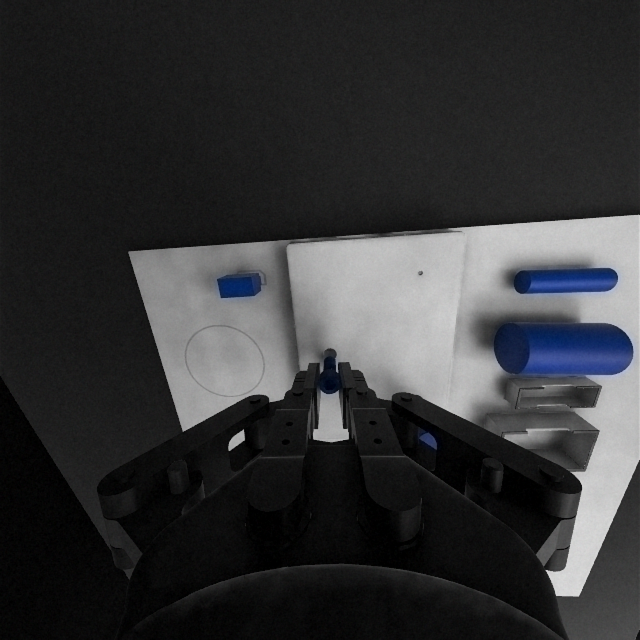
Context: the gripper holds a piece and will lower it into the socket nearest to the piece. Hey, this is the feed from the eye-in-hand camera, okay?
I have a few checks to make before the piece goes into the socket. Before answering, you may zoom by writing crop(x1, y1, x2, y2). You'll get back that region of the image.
crop(300, 310, 400, 410)
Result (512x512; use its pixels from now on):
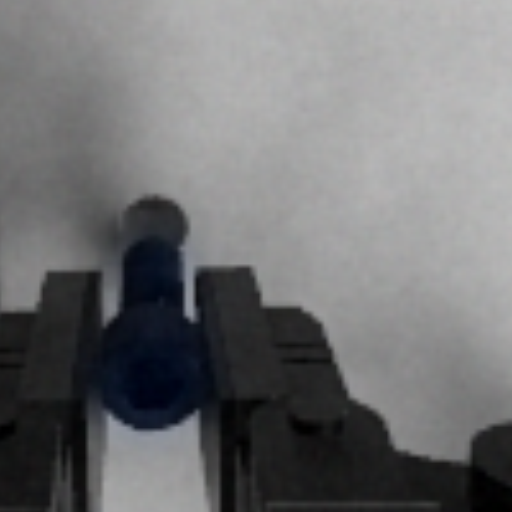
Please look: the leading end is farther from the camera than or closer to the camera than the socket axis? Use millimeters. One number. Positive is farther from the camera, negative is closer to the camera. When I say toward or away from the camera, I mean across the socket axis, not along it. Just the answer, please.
4.3
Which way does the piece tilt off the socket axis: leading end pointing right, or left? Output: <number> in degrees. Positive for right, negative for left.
0
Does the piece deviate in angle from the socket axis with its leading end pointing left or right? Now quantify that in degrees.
0 deg
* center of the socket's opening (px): [153, 227]
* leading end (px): [152, 262]
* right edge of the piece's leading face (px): [183, 263]
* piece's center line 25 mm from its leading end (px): [150, 371]
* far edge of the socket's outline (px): [152, 257]
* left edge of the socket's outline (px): [120, 226]
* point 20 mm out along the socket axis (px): [151, 302]
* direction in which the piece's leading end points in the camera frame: [0.05, -0.36, 0.93]
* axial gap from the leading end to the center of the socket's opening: 2.0 mm
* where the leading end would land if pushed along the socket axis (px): [152, 255]
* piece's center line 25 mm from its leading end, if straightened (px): [150, 365]
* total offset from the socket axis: 4.3 mm
